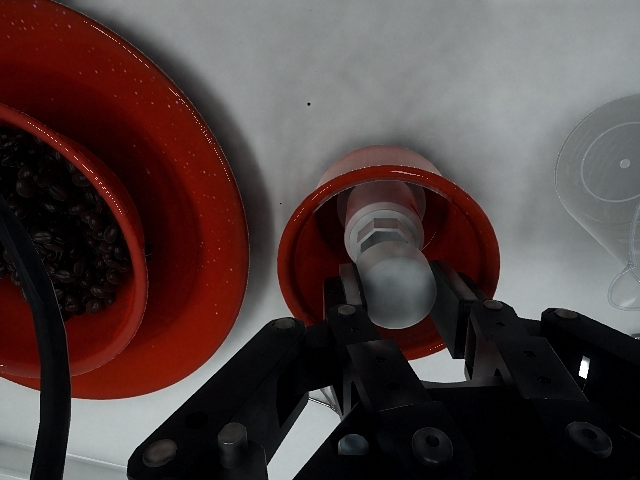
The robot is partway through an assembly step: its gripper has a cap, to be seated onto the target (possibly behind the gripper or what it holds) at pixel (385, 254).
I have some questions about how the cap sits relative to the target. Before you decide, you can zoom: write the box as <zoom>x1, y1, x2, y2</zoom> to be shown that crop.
<zoom>310, 190, 460, 340</zoom>
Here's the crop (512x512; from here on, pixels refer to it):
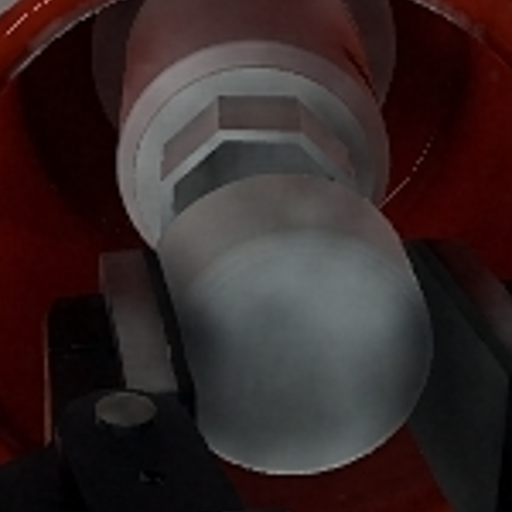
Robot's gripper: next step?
Tilt the cap's back end 8° left, pivoting on its leading end. Move the cap 2.4 mm toward the camera. Then push it straight on.
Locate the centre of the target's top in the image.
[258, 221]
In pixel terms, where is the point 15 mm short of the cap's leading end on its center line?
[300, 361]
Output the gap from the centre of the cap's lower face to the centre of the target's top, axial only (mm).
16.9 mm
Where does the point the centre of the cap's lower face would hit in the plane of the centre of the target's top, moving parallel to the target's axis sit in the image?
[268, 237]
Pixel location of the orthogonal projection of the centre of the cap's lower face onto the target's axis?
[264, 283]
